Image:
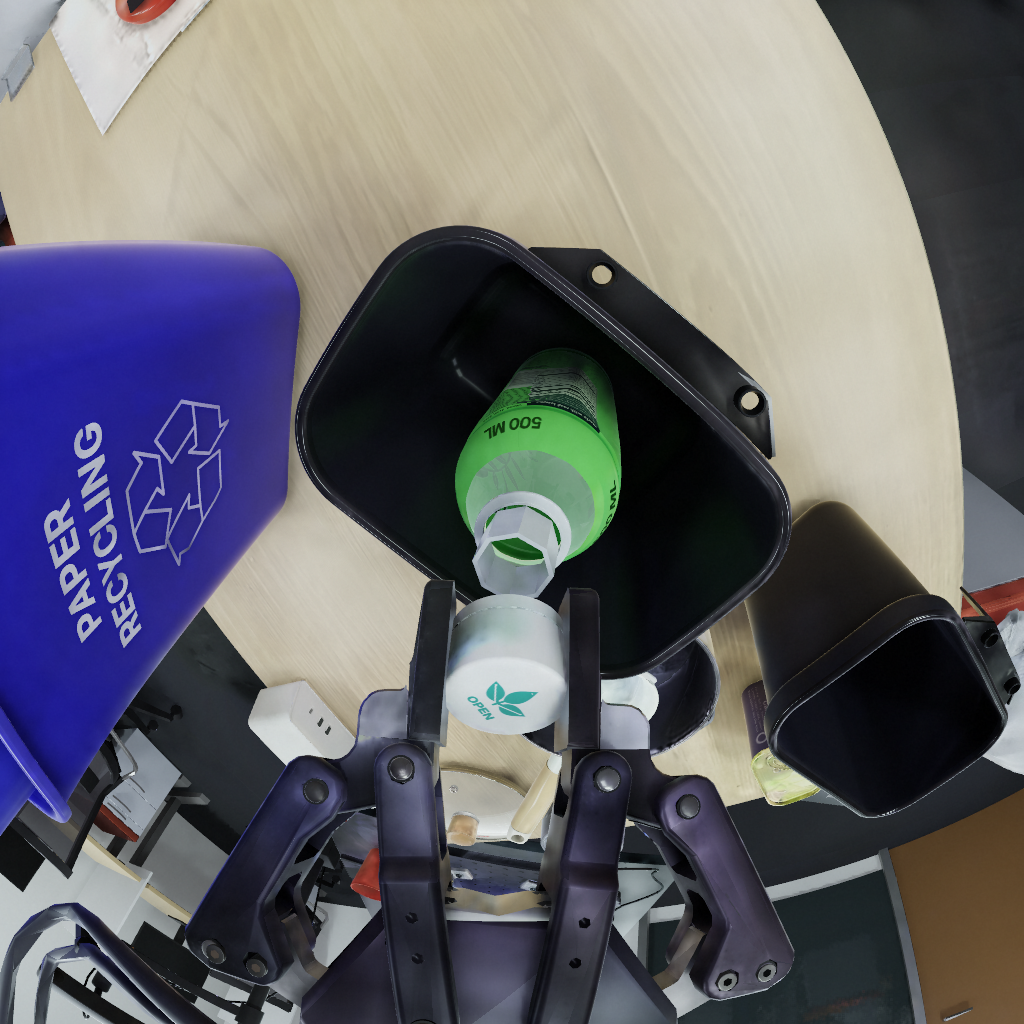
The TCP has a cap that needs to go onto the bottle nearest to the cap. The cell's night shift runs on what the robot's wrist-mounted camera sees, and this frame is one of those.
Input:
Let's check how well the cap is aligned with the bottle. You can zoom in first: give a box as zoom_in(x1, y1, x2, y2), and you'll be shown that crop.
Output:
zoom_in(390, 480, 660, 750)
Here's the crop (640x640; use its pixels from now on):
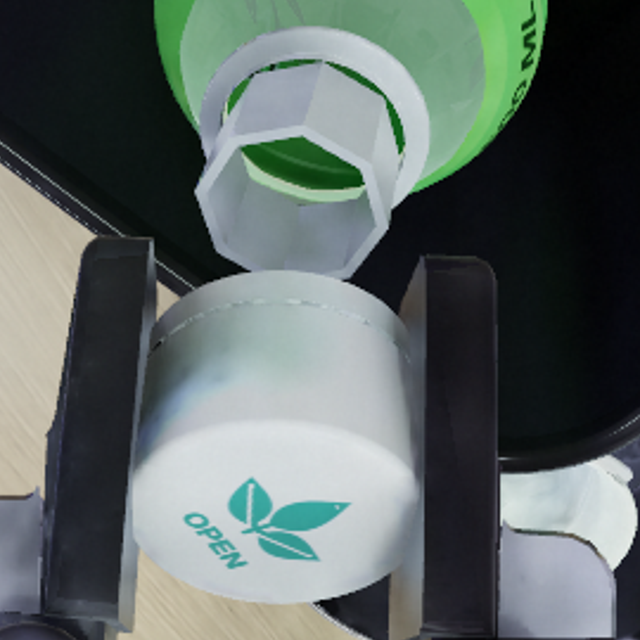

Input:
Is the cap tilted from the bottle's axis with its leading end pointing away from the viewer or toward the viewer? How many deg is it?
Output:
Toward, 4°

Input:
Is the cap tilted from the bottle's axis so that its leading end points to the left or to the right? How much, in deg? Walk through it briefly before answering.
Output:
Leading end at (279, 370)
20 mm back along its center line: (275, 518)
If it were straight, that would be at (244, 504)
The difference has a component of 33.7 px to the right
At about 10.49 px/mm, that's 33.7 / 10.49 = 3.2 mm
Its tail end leans asin(3.2 / 20) = 9° that way, so its leading end points to the left
Answer: Left, 9°

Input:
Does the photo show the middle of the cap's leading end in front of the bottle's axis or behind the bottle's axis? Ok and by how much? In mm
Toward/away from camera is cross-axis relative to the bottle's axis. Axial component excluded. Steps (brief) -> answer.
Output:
Leading end at (279, 370), bottle at (291, 209)
Gap along the axis ≈ 27.2 mm
Pushed straight on, it lands at (315, 230)
Its miss has a component of 14.3 px away from the viewer
Scale that way ≈ 6.58 px/mm
Offset = 14.3 / 6.58 = 2.2 mm
Answer: Behind, 2.2 mm

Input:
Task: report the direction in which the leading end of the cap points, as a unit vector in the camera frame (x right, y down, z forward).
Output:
[0.01, -0.54, 0.84]

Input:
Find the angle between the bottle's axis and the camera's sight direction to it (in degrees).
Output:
34°

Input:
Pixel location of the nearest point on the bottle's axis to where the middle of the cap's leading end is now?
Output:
(250, 347)
